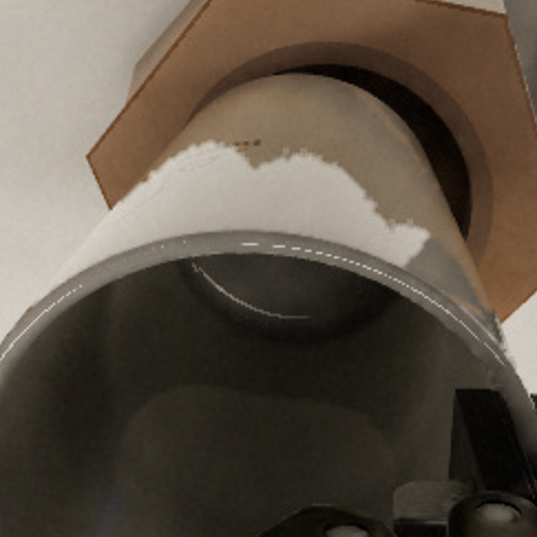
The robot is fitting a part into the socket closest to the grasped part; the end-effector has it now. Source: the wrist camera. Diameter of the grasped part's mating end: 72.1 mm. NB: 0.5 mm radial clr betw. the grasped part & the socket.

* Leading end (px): (298, 211)
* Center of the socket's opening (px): (327, 207)
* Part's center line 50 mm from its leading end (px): (286, 291)
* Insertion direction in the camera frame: [0.11, -0.41, 0.91]
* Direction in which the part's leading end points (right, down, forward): [0.05, -0.42, 0.91]
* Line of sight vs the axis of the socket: 19°
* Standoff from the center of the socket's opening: 4.9 mm
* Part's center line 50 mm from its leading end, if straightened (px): (271, 288)
